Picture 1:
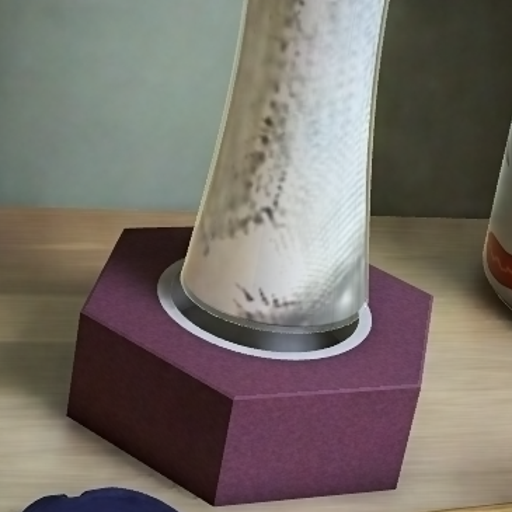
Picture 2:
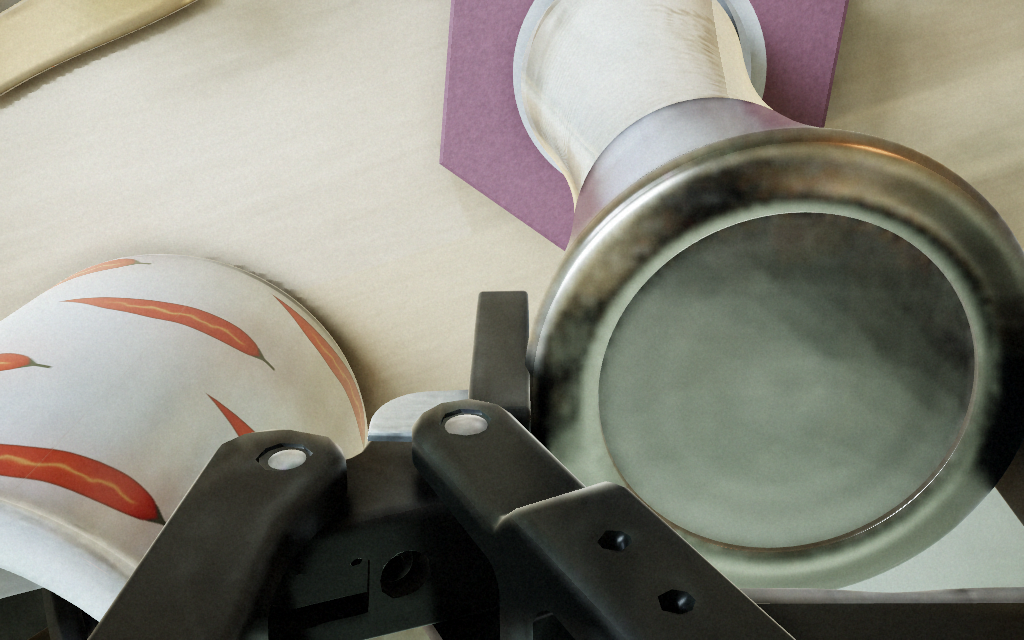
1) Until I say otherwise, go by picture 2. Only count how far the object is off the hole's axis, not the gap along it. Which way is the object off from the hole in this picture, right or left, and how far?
Left, 2 mm
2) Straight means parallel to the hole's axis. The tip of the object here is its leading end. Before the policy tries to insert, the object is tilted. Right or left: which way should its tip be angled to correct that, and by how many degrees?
Right, 2.3 degrees
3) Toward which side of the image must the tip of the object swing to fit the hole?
Right
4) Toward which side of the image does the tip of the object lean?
Left
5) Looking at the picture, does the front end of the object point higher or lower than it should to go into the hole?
higher
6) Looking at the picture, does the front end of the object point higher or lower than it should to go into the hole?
higher
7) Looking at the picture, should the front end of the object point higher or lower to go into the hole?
lower
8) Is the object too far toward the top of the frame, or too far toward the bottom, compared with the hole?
Too far toward the bottom
